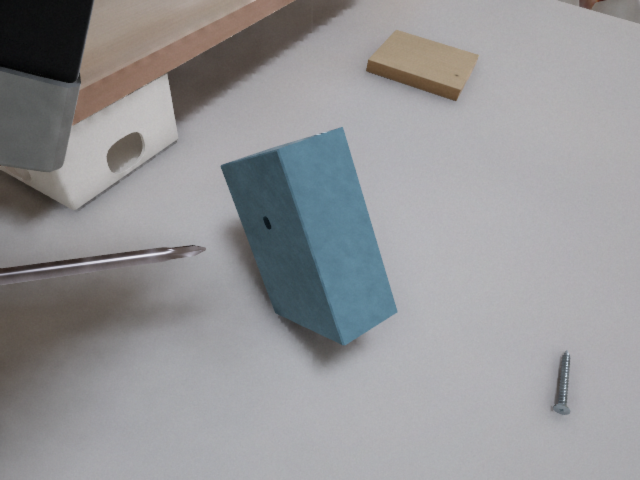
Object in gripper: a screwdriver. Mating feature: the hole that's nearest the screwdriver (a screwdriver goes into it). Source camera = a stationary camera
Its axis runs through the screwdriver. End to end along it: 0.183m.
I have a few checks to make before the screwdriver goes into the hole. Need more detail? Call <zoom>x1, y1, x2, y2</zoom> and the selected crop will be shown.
<zoom>90, 140, 290, 340</zoom>
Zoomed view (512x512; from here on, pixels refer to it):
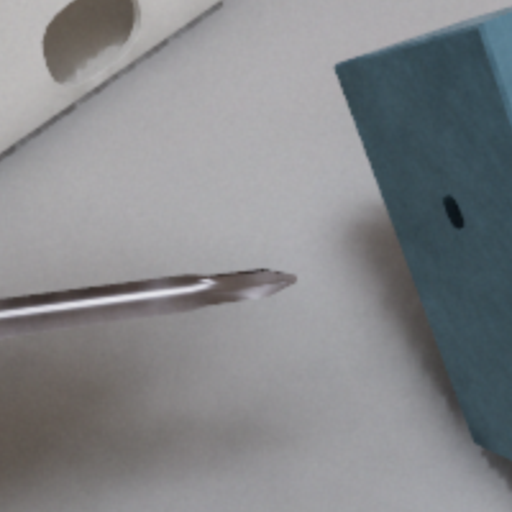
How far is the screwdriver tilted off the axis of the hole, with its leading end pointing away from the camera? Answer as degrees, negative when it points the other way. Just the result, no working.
-4
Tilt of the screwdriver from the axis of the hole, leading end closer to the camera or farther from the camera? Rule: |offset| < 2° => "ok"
closer
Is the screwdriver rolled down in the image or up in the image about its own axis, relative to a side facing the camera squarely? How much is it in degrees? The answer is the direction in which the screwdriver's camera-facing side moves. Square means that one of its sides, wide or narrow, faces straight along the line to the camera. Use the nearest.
Hard to tell from this view: somewhere between 5° up and 32° down. A closer look or another angle would help.
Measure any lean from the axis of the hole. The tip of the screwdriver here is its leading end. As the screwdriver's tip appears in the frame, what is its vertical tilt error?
Tip tilted down
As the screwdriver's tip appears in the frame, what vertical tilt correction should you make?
Tip tilted up
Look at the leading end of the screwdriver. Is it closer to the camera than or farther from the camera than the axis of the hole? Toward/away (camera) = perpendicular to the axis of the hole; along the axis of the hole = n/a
closer
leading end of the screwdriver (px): [296, 278]
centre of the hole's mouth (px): [453, 212]
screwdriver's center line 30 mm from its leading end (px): [57, 311]
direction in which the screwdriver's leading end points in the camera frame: [0.91, -0.13, 0.40]
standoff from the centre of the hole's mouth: 27 mm
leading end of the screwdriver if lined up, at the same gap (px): [288, 282]
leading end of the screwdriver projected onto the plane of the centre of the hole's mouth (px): [465, 205]
